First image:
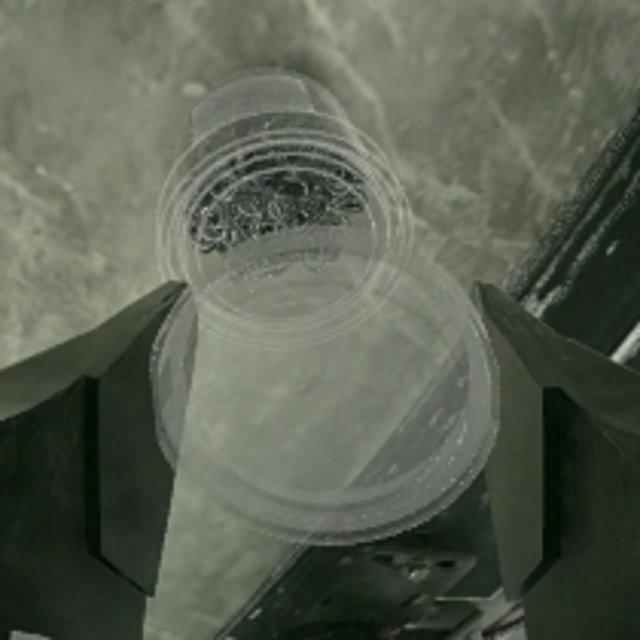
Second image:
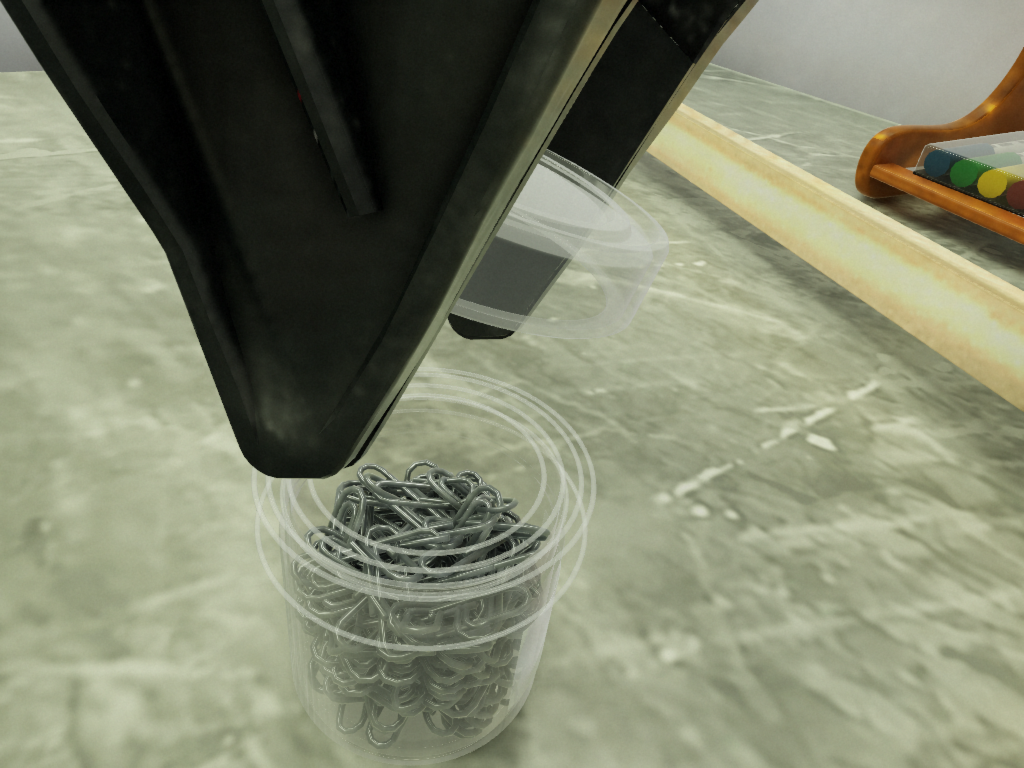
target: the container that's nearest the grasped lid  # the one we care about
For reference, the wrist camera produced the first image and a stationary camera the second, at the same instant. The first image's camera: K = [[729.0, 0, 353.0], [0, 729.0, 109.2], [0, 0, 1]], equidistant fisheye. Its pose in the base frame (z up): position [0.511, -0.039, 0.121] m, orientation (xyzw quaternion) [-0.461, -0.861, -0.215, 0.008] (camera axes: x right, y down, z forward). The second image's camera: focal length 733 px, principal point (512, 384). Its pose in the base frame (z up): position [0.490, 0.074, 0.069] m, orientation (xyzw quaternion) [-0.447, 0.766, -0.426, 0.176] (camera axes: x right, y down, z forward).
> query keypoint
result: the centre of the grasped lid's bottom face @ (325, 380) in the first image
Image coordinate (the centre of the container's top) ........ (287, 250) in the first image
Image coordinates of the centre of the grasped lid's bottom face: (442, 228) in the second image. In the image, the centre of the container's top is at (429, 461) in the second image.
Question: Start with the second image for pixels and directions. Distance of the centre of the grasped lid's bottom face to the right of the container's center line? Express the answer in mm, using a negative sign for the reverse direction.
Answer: -0.2
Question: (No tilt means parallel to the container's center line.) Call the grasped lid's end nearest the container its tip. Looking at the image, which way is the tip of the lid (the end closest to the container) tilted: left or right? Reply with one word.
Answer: left
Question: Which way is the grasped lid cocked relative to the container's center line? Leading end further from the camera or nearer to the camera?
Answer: Nearer
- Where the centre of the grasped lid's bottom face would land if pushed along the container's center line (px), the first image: (290, 250)
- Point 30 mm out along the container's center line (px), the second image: (438, 312)
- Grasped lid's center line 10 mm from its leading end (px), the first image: (322, 410)
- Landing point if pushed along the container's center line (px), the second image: (428, 462)
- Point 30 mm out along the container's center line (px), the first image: (309, 332)
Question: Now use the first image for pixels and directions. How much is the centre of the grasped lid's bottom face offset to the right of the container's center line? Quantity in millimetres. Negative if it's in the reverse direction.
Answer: 0.6
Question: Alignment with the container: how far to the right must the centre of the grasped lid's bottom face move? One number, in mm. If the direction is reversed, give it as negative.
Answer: -0.6
